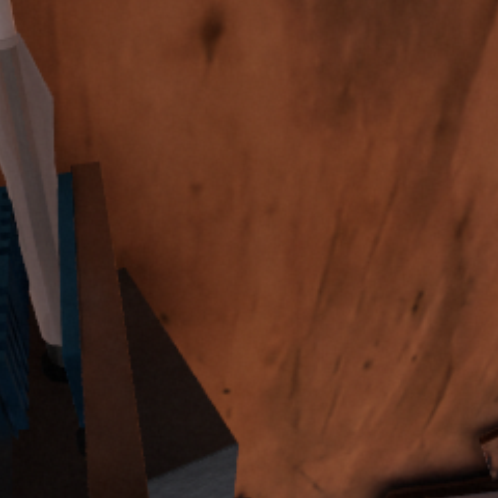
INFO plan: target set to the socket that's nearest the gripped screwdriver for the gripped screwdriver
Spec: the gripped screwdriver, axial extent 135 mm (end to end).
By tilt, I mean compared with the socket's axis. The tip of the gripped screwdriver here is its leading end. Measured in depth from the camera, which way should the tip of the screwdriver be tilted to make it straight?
Away from the camera
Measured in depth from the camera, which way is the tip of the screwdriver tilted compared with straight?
Toward the camera
